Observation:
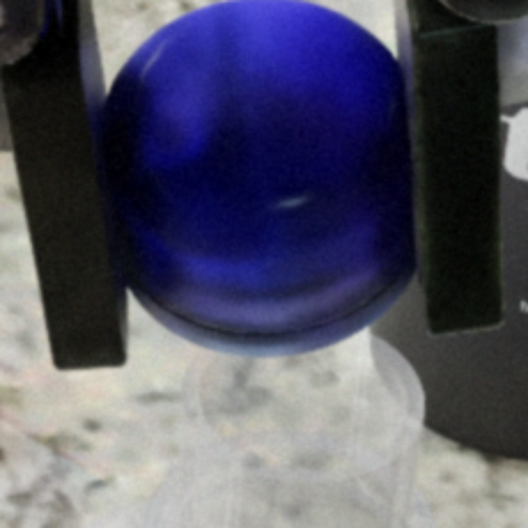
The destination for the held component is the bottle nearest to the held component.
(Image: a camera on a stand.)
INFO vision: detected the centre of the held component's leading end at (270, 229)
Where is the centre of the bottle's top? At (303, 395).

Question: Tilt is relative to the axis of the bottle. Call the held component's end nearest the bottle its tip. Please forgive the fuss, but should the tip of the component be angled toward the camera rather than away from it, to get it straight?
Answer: Yes
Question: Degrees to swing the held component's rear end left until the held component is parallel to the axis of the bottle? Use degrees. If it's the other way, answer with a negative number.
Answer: -6
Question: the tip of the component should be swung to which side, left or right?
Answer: left
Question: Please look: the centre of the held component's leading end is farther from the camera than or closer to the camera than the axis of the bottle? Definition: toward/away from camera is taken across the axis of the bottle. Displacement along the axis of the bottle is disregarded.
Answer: Farther
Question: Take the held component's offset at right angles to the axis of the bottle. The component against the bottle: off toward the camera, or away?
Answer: away
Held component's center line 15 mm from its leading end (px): (260, 134)
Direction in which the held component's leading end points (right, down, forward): [0.01, 0.55, 0.84]
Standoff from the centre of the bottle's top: 19.3 mm
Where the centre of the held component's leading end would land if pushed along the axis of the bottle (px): (261, 372)
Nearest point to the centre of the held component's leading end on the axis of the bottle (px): (315, 251)
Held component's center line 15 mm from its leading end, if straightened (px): (278, 105)
